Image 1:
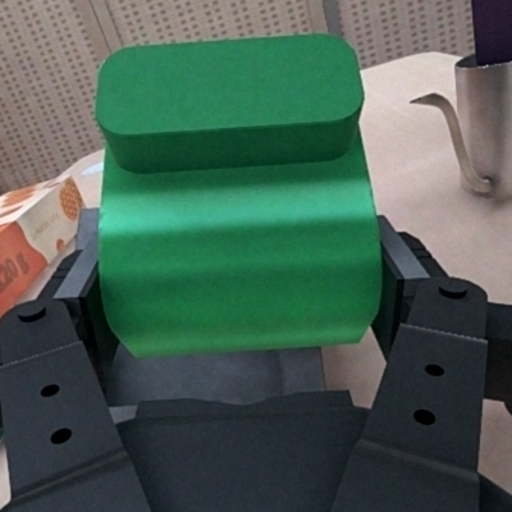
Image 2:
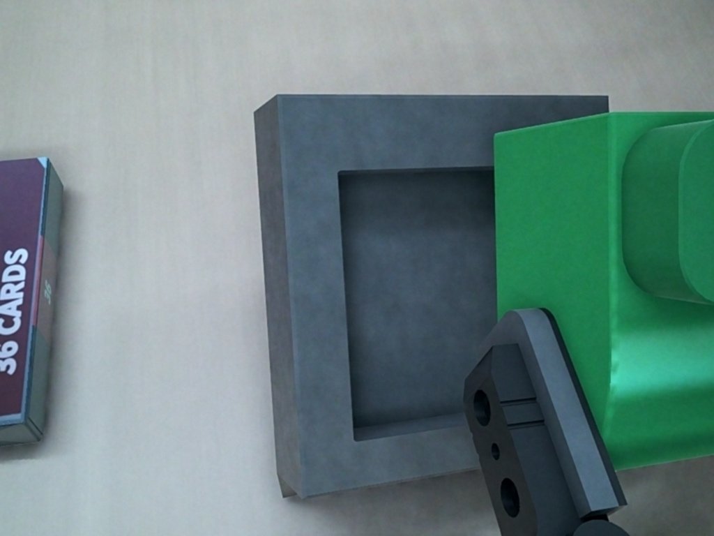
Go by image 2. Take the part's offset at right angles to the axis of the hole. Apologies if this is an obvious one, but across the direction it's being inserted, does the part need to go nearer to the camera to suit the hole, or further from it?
nearer
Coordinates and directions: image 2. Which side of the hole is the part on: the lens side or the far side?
the far side
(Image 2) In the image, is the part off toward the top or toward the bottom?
Top
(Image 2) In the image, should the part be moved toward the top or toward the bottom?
Bottom
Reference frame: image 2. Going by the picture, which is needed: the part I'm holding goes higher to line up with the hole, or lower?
lower
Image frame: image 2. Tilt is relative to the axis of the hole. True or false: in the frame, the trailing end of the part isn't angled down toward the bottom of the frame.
False
